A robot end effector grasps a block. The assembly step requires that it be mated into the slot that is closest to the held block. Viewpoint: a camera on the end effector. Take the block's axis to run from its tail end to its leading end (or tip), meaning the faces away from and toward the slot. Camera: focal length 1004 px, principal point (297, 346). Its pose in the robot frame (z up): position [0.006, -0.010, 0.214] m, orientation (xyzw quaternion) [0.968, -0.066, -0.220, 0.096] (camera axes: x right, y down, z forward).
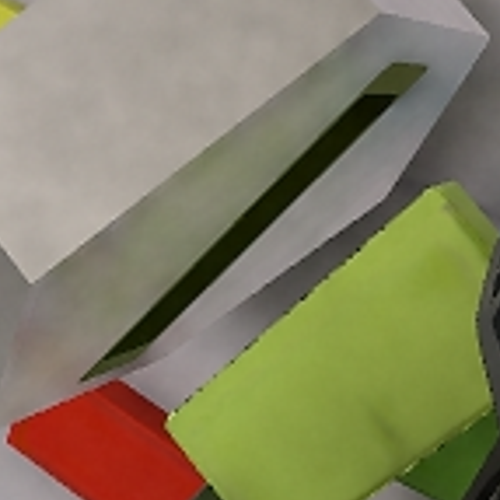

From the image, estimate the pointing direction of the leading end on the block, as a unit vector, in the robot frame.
[-0.52, 0.86, 0.02]
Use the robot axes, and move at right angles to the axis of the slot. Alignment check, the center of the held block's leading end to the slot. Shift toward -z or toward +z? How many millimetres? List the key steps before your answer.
Move to the right ≈ 0.1 mm, along [0.76, 0.48, -0.43]
Move further from the camera ≈ 2.9 mm, along [-0.37, -0.23, -0.90]
z: 0.1 × -0.43 + 2.9 × -0.9 = -2.7 mm
Final answer: -z, 2.7 mm
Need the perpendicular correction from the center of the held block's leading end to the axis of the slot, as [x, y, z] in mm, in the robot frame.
[-1.0, -0.6, -2.6]
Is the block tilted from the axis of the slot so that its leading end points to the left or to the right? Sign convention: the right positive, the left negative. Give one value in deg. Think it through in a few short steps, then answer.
Leading end at (299, 306)
30 mm back along its center line: (418, 456)
If it were straight, that would be at (419, 455)
The difference has a component of 1.6 px to the left
At about 6.43 px/mm, that's 1.6 / 6.43 = 0.2 mm
Its tail end leans asin(0.2 / 30) = 0° that way
Final answer: 0
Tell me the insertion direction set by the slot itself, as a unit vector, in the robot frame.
[-0.53, 0.85, 0.00]
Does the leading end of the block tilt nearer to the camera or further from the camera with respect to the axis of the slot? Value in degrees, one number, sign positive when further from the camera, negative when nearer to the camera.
-2
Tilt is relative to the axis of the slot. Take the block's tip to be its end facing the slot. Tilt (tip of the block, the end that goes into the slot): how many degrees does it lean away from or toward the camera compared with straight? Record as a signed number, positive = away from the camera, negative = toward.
-2°
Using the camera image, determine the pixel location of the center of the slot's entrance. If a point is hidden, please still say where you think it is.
(242, 234)
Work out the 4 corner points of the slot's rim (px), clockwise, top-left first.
(364, 93), (400, 94), (150, 342), (99, 362)
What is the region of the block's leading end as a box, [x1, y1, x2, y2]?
[158, 176, 455, 423]
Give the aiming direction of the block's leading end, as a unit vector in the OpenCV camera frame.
[-0.62, -0.78, 0.08]
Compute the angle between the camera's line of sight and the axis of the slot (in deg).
77°
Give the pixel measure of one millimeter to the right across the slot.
6.1
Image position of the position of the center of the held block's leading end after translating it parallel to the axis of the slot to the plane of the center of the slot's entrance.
(239, 232)
